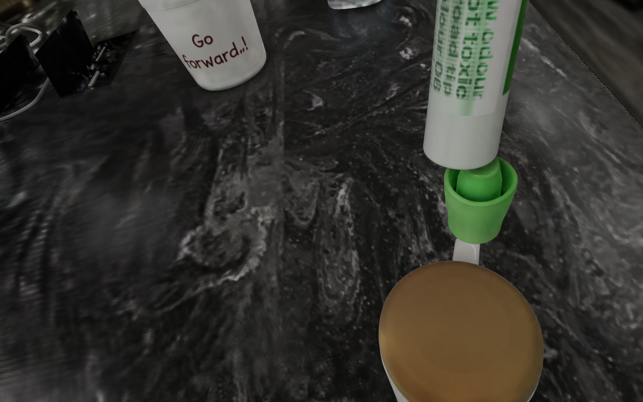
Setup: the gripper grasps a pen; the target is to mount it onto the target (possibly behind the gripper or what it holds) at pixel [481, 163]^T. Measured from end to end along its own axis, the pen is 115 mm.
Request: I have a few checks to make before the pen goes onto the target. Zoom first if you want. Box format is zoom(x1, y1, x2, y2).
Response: zoom(360, 40, 550, 230)
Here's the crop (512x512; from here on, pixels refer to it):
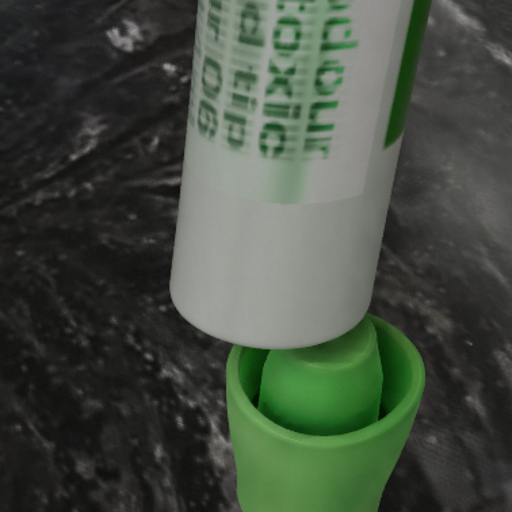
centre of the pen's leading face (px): (266, 295)
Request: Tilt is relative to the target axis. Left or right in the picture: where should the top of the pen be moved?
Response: Left
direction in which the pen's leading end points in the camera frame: [0.12, 0.74, 0.66]
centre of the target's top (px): (326, 332)
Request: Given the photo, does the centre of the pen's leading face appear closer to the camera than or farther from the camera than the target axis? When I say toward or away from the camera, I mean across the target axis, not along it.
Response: farther
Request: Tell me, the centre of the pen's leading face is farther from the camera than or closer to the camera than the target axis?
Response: farther
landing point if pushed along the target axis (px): (265, 319)
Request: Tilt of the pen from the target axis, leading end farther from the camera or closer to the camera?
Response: closer
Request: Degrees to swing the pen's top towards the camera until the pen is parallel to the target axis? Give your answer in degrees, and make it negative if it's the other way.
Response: 11
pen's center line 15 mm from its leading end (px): (287, 153)
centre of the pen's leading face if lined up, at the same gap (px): (329, 308)
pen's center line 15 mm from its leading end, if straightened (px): (272, 172)
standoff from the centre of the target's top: 3.5 mm
